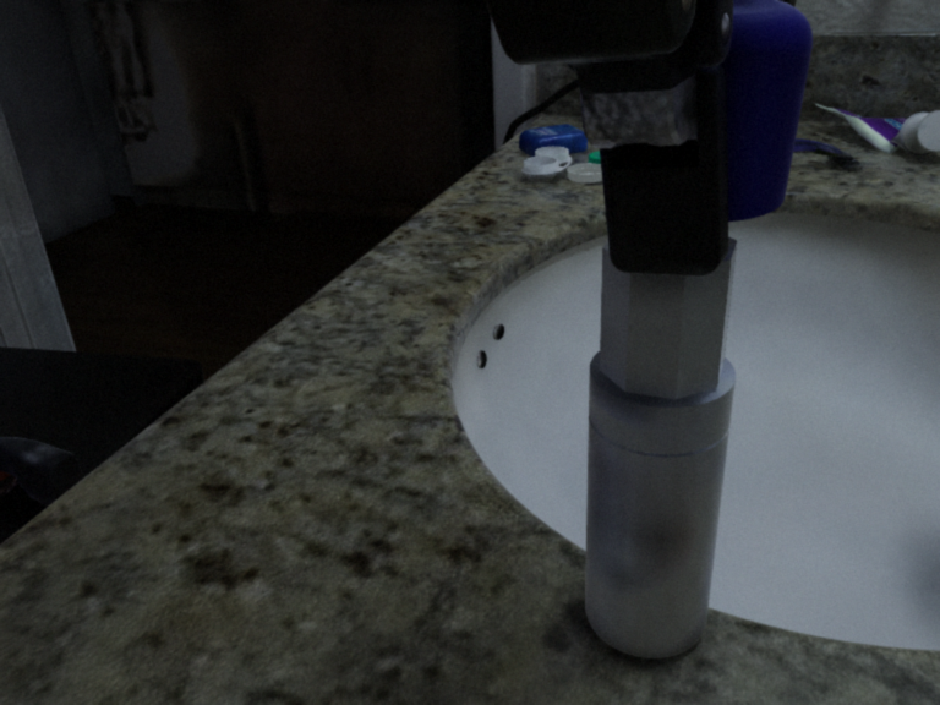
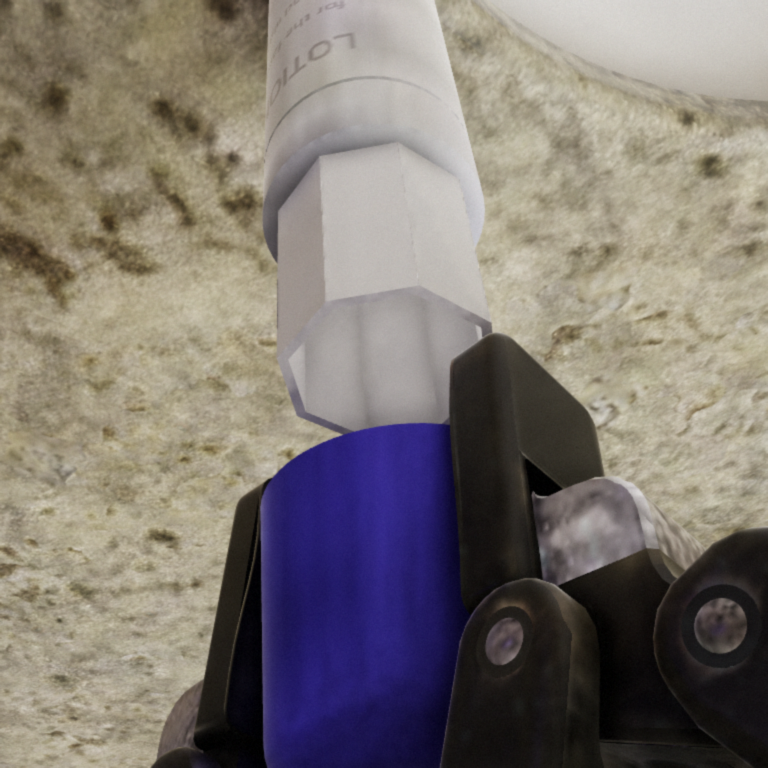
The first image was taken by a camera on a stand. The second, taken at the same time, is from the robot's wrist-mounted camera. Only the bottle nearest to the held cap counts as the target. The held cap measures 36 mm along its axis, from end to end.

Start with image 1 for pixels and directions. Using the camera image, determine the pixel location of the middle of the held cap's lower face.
(694, 187)
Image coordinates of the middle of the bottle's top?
(670, 243)
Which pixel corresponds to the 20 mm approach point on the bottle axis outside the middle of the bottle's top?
(676, 157)
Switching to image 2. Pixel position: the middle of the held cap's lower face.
(400, 506)
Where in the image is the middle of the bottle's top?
(391, 372)
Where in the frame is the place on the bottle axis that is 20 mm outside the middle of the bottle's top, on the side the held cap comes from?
(404, 491)
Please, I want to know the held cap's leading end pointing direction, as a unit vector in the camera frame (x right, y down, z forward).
[-0.08, -0.77, 0.63]
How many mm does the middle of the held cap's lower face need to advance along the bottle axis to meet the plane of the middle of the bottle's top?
16 mm
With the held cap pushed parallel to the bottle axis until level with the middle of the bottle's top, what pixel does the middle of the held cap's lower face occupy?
(391, 416)
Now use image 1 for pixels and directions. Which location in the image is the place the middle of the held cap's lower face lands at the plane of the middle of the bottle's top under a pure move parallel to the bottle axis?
(689, 257)
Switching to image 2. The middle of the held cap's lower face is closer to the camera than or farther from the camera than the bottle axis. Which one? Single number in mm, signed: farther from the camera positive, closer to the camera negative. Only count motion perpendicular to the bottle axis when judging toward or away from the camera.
+9
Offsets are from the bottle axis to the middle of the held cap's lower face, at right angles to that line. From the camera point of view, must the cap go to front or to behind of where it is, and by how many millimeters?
To front, 9 mm
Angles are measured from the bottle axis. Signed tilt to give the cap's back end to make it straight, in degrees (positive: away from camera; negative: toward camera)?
-5°
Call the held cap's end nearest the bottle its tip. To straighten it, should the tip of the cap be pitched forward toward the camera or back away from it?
The tip should be pitched back away from the camera.
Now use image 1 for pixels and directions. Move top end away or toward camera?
away
